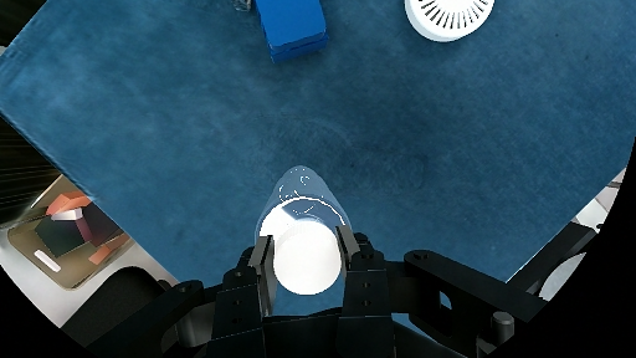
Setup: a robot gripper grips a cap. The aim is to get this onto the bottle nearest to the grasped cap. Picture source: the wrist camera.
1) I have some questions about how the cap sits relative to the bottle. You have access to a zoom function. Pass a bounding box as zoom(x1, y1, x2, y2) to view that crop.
zoom(230, 160, 370, 300)
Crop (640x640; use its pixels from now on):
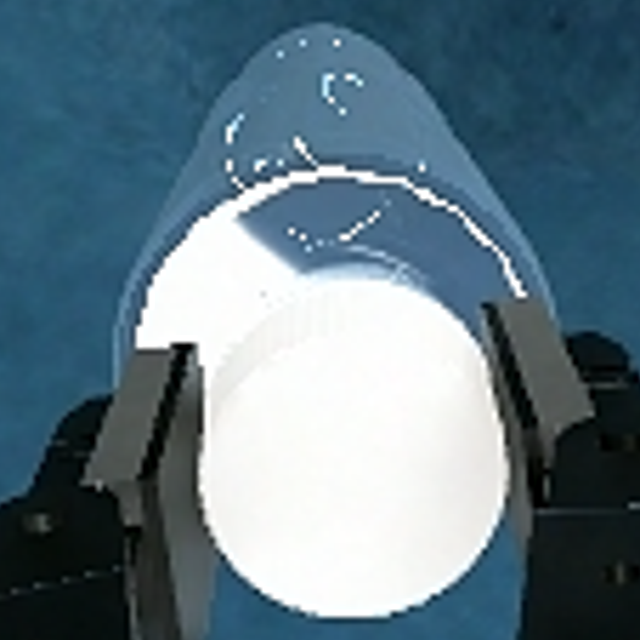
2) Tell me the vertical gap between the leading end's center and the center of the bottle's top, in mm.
16.3 mm
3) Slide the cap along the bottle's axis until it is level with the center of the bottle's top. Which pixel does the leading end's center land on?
(348, 373)
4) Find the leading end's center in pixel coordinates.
(350, 417)
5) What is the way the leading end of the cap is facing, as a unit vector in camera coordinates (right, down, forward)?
[-0.06, -0.23, 0.97]
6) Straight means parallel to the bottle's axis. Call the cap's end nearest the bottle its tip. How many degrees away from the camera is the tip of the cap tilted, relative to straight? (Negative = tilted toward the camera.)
-7°
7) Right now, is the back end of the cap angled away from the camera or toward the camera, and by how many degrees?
Away from the camera, 7 degrees
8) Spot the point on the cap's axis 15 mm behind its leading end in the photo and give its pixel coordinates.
(355, 483)
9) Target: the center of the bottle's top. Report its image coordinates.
(349, 399)
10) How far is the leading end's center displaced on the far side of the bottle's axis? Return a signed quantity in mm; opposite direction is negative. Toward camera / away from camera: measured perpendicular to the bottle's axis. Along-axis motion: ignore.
-3.3
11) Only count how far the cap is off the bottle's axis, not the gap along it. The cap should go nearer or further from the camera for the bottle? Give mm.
Further, 3.3 mm.
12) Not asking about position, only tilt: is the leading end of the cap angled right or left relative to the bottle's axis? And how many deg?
0 degrees
